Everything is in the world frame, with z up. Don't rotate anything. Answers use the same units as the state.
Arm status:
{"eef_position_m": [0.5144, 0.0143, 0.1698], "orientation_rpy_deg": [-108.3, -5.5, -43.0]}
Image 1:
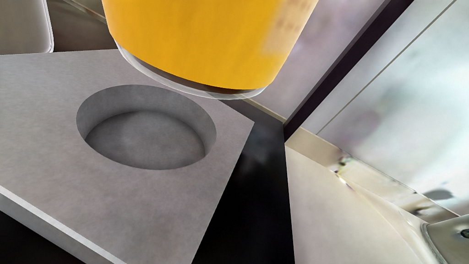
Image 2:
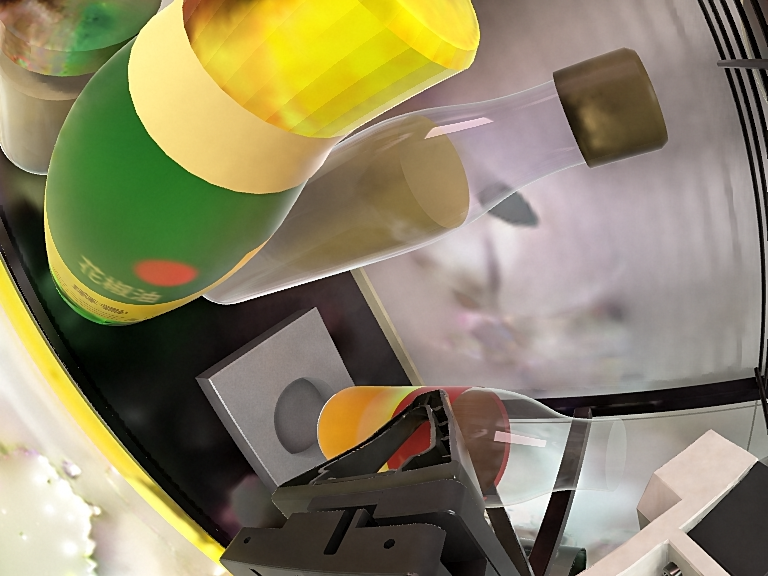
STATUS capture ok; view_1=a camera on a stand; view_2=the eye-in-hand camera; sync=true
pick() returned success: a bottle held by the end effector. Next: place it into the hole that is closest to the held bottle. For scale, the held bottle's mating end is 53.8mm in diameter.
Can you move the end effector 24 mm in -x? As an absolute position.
[0.4904, 0.0143, 0.1698]

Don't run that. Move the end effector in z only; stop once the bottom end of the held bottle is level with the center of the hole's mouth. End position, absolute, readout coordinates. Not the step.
[0.5144, 0.0143, 0.1379]
